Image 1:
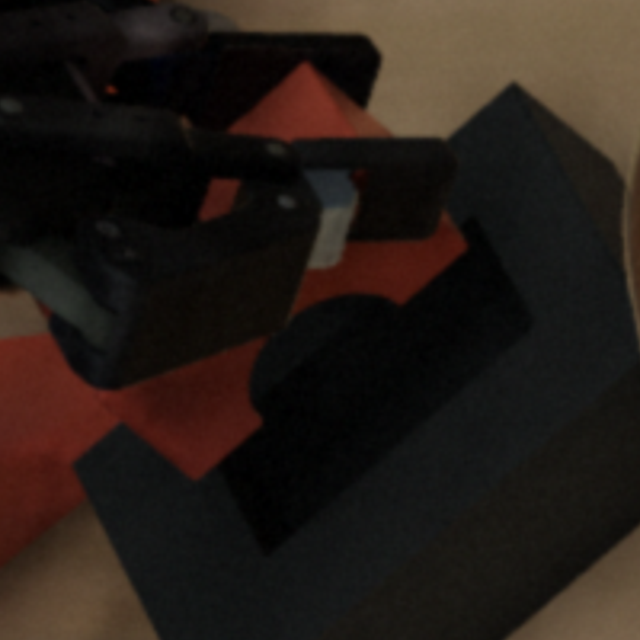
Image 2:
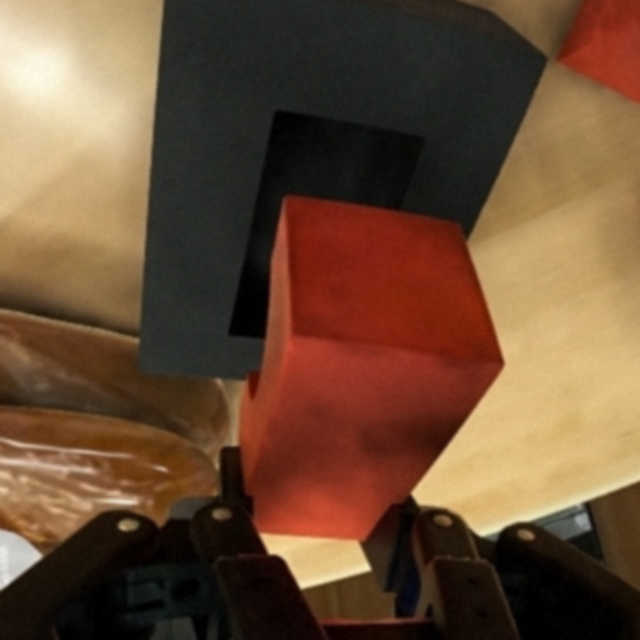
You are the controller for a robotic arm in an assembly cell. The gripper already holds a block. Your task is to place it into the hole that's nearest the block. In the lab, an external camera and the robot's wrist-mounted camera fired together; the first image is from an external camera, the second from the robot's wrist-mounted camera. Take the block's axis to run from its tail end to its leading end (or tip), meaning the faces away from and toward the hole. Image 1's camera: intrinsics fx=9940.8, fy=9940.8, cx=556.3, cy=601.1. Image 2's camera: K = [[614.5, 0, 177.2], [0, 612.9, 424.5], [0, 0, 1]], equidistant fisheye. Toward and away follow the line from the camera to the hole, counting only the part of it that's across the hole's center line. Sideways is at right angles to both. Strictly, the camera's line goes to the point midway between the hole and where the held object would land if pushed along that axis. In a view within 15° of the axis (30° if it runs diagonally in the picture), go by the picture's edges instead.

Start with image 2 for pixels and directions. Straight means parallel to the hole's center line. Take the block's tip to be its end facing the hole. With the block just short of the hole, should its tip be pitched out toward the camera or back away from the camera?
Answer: Back away from the camera

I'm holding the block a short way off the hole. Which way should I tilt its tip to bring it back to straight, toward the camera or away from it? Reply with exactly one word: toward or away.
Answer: away

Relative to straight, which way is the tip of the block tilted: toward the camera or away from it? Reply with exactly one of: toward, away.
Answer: toward

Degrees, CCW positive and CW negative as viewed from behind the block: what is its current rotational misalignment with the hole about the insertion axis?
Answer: 3°

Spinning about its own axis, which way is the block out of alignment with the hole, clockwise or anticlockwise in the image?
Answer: It's out anticlockwise.

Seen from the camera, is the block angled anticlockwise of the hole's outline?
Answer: Yes

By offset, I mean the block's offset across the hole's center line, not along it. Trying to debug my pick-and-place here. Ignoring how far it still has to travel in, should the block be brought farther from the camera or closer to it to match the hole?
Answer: Closer

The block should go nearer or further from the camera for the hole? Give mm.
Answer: Nearer, 3.3 mm.

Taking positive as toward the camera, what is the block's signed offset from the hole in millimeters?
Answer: -3.3 mm

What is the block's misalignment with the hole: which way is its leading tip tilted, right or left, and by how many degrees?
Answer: Right, 4 degrees
